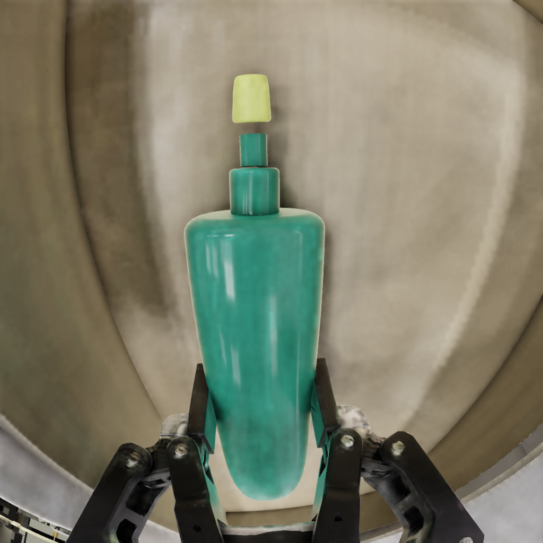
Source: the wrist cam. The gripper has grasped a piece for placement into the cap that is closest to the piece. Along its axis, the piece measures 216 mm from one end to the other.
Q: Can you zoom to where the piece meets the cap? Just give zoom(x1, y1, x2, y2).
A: zoom(200, 110, 300, 210)
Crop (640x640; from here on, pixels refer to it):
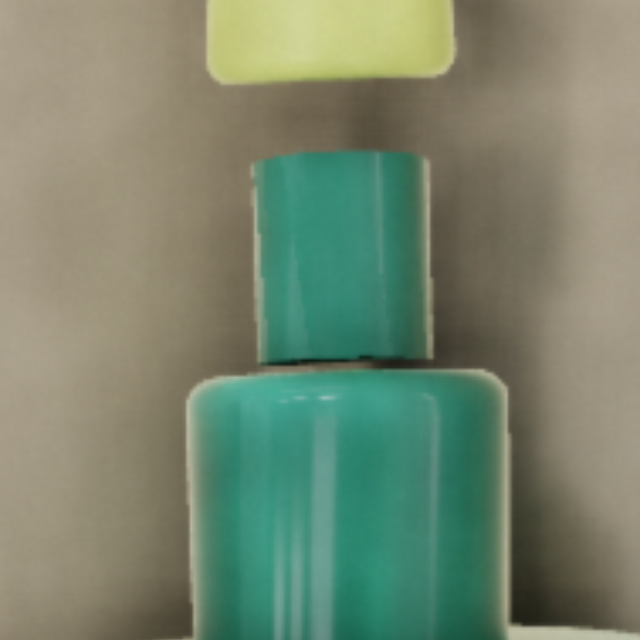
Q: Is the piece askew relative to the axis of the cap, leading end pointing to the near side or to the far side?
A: Far side
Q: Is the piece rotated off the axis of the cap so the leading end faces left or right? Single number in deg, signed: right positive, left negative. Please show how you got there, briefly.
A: Leading end at [339, 162]
10 mm back along its center line: [344, 358]
If it were straight, that would be at [345, 355]
The difference has a component of 1.1 px left
At about 19.98 px/mm, that's 1.1 / 19.98 = 0.1 mm
Its rear end leans asin(0.1 / 10) = 1° that way, so its leading end points right
=> 1
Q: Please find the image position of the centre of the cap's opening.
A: [331, 78]
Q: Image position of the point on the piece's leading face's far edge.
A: [339, 172]
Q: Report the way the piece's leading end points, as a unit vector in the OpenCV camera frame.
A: [-0.02, -0.94, -0.35]
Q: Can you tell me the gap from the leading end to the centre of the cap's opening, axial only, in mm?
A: 4.3 mm
